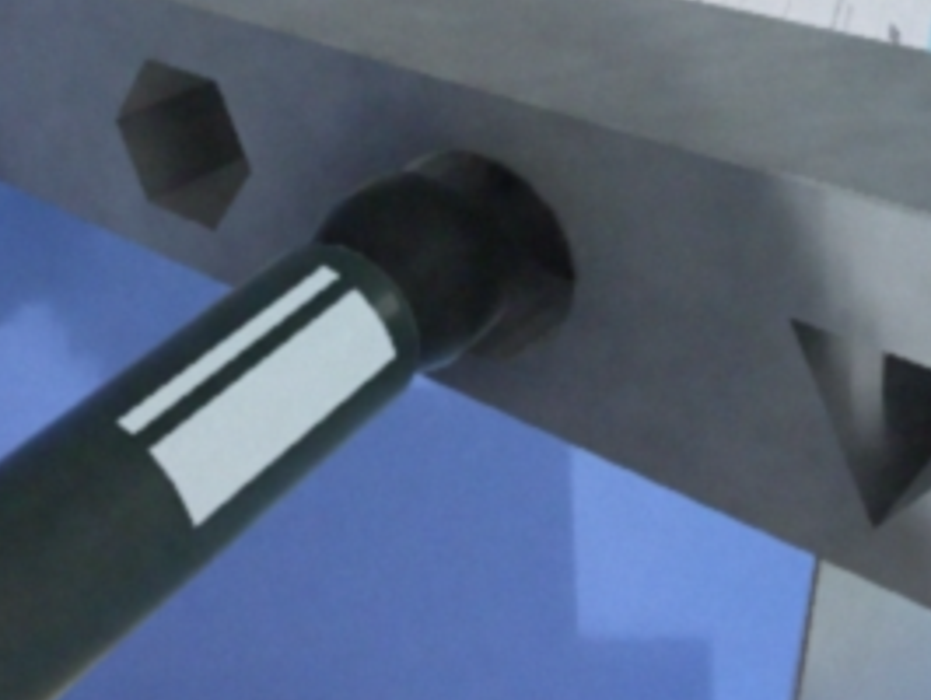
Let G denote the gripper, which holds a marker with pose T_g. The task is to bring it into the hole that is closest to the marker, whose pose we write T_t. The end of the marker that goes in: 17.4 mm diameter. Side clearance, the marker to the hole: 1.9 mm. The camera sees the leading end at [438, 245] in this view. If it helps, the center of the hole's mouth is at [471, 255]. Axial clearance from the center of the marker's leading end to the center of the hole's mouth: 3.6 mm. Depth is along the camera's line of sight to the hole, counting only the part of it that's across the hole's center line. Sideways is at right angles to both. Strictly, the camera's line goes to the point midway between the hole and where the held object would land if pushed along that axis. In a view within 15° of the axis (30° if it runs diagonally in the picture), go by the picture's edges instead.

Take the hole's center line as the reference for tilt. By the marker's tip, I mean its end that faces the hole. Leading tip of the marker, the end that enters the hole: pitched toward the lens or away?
Toward the lens

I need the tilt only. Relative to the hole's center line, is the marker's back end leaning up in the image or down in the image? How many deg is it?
6° down

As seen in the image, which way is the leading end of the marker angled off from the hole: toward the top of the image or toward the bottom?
top
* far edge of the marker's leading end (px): [388, 275]
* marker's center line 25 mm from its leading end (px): [271, 379]
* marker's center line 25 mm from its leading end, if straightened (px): [268, 346]
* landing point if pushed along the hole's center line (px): [459, 233]
